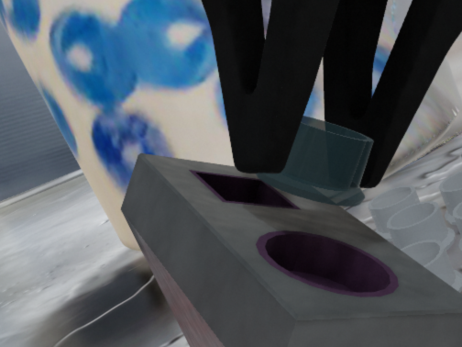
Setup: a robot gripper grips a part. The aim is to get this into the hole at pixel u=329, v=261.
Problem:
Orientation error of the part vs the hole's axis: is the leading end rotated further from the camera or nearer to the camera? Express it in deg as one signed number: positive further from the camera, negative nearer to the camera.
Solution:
-3

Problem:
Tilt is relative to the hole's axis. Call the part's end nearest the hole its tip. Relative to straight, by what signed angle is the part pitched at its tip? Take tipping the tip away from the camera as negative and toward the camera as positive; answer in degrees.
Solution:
+3°

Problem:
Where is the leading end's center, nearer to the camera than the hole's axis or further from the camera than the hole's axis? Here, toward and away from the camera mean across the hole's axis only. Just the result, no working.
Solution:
further

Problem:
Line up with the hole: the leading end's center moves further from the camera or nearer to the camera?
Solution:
nearer

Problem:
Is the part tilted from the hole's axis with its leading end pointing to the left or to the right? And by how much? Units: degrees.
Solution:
1° right
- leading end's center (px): (309, 187)
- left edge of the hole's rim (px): (265, 242)
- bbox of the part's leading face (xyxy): [253, 169, 362, 207]
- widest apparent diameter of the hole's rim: 129 px
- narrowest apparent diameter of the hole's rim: 45 px
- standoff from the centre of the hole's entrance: 8.7 mm
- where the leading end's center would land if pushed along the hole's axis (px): (295, 227)
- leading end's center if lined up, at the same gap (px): (344, 217)
